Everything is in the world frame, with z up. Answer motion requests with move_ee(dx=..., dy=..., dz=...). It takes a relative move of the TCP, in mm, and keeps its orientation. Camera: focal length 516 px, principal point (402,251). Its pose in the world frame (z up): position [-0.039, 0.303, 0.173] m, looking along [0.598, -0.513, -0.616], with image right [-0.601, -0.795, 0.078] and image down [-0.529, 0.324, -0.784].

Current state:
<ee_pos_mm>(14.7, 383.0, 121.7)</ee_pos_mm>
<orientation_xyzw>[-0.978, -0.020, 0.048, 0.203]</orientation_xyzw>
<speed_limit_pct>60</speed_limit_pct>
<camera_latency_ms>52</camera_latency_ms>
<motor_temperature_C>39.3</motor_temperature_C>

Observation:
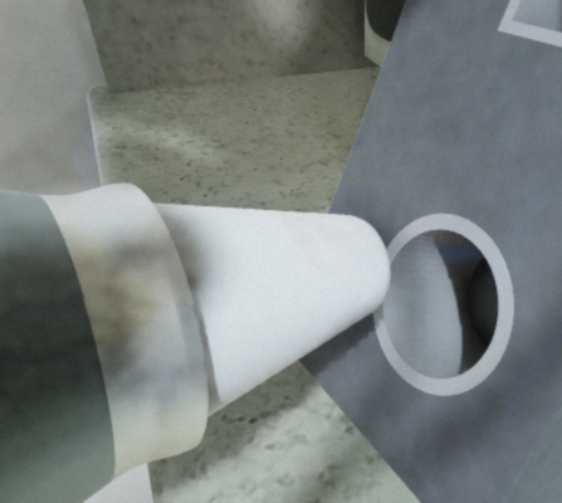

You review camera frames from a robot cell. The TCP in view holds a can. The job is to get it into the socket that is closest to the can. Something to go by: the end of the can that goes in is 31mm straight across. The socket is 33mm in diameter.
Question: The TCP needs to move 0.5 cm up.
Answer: move_ee(dx=0.0, dy=0.0, dz=5.0)
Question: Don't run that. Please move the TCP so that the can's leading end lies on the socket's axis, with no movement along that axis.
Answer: move_ee(dx=-1.4, dy=3.9, dz=-7.9)
